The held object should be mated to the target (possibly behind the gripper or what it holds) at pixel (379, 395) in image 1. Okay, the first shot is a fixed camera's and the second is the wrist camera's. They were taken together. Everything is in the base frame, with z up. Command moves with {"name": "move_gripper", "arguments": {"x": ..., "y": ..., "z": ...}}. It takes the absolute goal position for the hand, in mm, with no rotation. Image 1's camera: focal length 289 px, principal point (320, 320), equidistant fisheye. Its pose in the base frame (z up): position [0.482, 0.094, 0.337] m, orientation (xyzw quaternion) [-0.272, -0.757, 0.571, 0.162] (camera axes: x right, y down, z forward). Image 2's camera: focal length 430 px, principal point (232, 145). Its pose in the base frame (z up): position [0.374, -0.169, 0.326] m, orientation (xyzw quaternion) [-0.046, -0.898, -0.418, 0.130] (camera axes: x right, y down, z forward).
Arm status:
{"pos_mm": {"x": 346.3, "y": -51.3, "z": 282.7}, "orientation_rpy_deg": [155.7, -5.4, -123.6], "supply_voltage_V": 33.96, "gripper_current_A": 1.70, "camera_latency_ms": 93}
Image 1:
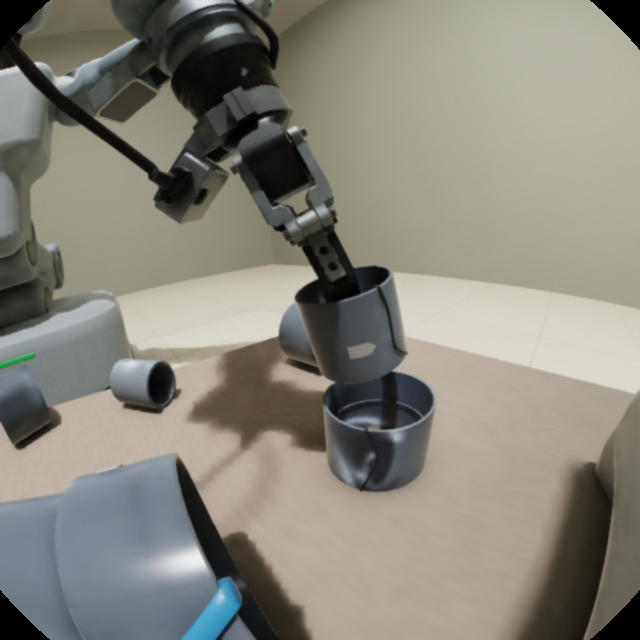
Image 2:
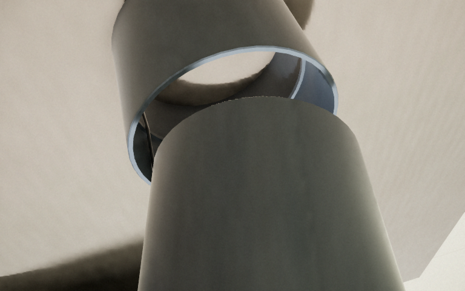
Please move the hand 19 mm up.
{"name": "move_gripper", "arguments": {"x": 346.3, "y": -51.3, "z": 301.7}}
